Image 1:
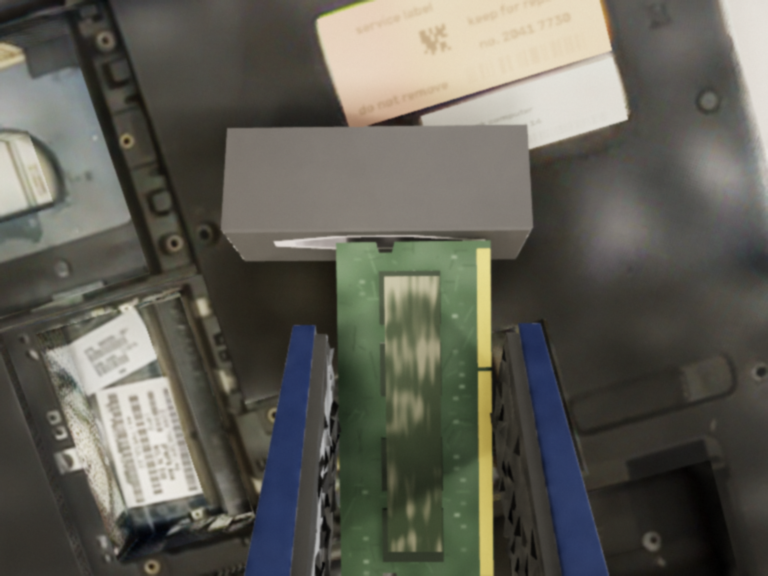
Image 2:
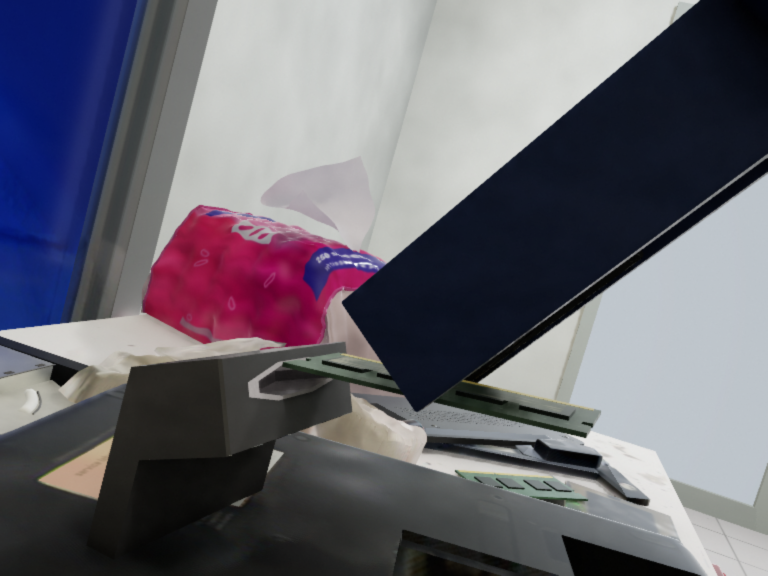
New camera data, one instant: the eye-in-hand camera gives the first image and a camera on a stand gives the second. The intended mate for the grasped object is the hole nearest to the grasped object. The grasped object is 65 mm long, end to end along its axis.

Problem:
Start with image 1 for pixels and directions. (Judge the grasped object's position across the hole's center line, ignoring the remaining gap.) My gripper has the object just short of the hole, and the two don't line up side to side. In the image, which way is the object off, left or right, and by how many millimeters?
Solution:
Right, 6.5 mm
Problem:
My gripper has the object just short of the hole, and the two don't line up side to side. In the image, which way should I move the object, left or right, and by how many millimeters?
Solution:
Left, 6.5 mm
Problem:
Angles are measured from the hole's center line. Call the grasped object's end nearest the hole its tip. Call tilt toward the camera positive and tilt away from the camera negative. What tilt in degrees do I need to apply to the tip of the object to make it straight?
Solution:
-16°
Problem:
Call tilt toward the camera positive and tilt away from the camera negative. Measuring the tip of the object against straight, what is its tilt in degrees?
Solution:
+16°
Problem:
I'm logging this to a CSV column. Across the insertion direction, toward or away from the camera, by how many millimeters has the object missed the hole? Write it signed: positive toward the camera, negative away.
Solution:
3.5
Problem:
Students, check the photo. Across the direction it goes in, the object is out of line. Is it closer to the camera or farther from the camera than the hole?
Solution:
Closer
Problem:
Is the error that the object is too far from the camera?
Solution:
No
